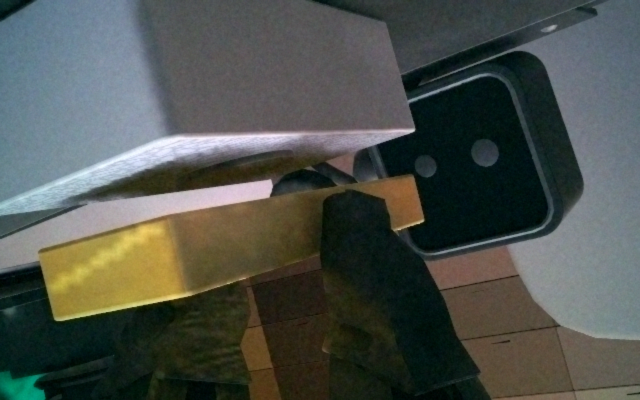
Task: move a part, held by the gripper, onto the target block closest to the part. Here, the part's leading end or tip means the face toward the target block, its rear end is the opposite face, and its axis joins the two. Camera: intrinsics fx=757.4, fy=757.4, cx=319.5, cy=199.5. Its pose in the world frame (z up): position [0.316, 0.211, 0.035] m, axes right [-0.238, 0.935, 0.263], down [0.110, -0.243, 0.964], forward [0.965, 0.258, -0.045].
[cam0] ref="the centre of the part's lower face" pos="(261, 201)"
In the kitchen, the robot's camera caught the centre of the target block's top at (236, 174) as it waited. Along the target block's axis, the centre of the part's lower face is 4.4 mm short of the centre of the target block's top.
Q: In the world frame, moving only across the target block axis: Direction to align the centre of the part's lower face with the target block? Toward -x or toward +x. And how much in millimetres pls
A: -x, 10.2 mm
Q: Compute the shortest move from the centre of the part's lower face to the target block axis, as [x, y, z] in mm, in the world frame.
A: [-10.2, -4.6, 0.0]
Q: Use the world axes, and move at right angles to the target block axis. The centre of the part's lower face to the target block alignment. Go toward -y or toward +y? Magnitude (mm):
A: -y, 4.6 mm
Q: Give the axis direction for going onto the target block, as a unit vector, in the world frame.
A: [0.00, 0.00, -1.00]
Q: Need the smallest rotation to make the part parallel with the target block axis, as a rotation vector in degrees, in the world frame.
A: [-2, -2, 0]
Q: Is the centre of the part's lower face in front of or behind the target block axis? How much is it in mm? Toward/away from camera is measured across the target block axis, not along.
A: behind, 10.8 mm
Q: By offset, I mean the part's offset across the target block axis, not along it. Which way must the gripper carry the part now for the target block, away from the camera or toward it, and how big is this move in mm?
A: Toward the camera, 10.8 mm.
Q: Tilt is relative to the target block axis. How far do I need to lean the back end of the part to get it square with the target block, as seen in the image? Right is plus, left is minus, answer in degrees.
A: 2°
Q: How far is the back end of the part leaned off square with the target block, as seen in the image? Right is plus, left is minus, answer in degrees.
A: -2°
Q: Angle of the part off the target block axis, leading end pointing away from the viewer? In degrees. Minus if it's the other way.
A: -1
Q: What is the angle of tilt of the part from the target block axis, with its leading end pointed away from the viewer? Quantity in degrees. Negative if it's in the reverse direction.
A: -1
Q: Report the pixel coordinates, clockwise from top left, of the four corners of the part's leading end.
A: (30, 247), (167, 209), (414, 170), (311, 196)
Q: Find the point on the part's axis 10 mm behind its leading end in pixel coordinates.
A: (274, 258)
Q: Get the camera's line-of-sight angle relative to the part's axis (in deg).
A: 88°
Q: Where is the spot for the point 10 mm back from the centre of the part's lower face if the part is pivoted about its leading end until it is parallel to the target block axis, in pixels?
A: (276, 258)
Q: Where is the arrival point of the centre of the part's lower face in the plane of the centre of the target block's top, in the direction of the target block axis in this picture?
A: (254, 176)
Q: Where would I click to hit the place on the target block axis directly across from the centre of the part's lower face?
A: (243, 201)
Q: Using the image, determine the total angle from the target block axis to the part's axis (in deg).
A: 2°
